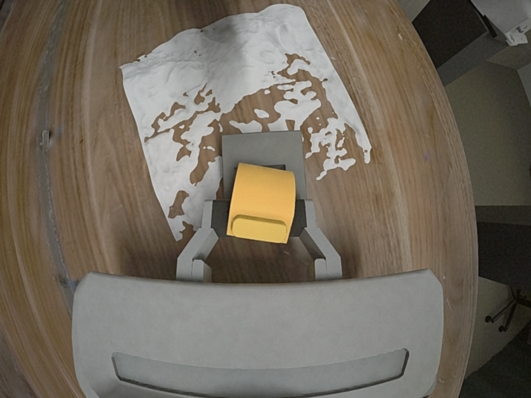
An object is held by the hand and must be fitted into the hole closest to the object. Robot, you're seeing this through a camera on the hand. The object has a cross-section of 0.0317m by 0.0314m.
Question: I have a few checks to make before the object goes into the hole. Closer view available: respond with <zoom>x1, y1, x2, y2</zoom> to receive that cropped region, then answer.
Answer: <zoom>220, 140, 330, 250</zoom>
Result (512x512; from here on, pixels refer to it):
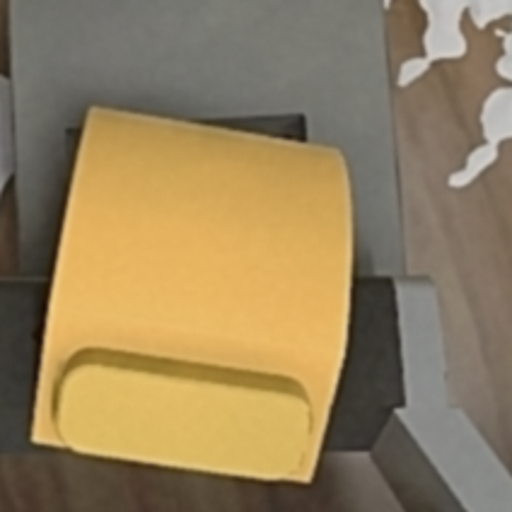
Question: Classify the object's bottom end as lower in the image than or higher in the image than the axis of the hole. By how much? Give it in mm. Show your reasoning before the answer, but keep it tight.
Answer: Leading end at (193, 243), hole at (192, 239)
Gap along the axis ≈ 8.1 mm
Pushed straight in, it lands at (192, 246)
Its miss has a component of 6.2 px toward the bottom of the picture
Scale that way ≈ 7.34 px/mm
Offset = 6.2 / 7.34 = 0.8 mm
So: Lower, 0.8 mm
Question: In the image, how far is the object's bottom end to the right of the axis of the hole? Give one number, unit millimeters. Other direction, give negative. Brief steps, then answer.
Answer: Leading end at (193, 243), hole at (192, 239)
Gap along the axis ≈ 8.1 mm
Pushed straight in, it lands at (192, 246)
Its miss has a component of 0.1 px left
Scale that way ≈ 7.35 px/mm
Offset = 0.1 / 7.35 = 0.0 mm
So: 0.0
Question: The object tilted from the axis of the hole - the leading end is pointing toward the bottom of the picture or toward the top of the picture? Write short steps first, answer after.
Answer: Leading end at (193, 243)
30 mm back along its center line: (197, 343)
If it were straight, that would be at (195, 229)
The difference has a component of 114.3 px toward the bottom of the picture
At about 9.76 px/mm, that's 114.3 / 9.76 = 11.7 mm
Its top leans asin(11.7 / 30) = 23° that way, so its leading end points toward the top of the picture
So: Up
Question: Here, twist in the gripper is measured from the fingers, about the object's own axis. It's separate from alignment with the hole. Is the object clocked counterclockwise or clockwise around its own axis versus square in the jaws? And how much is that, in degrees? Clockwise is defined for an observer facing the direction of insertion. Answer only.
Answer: Clockwise, 10°
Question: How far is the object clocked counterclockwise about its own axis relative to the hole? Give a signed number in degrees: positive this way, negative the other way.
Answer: -14
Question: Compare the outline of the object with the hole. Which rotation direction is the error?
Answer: Clockwise
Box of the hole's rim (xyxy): [64, 113, 321, 368]
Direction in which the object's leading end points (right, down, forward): [-0.03, -0.37, 0.93]
